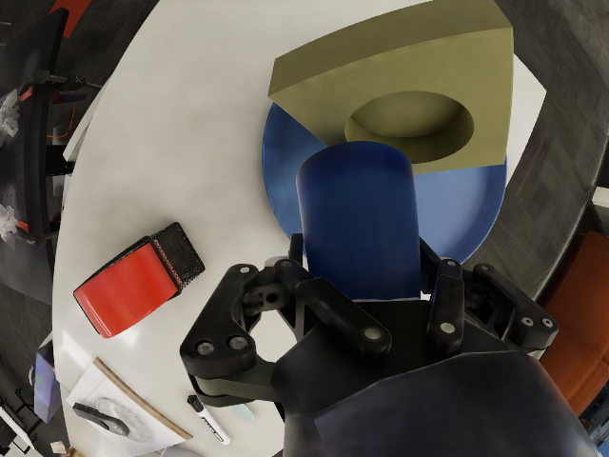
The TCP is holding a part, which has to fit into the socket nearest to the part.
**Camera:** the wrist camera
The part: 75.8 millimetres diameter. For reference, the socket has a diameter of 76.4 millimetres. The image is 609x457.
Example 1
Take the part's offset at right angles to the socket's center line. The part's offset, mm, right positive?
-35.3 mm
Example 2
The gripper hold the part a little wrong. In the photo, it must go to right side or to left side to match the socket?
Right side
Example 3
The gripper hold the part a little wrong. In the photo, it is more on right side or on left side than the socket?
Left side
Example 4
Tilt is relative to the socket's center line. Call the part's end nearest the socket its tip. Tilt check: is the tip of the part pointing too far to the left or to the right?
left
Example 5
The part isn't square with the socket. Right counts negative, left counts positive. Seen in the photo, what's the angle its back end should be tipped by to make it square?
7.9°
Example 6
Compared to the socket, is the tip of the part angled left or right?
Left.
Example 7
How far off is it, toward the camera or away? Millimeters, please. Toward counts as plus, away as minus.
-24.3 mm
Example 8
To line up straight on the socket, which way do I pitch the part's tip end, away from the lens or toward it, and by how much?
Toward the lens, 9.4°
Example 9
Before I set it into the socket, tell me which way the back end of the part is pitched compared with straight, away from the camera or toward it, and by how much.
Toward the camera by 9.4°
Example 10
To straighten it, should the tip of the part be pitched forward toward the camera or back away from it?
The tip should be pitched forward toward the camera.
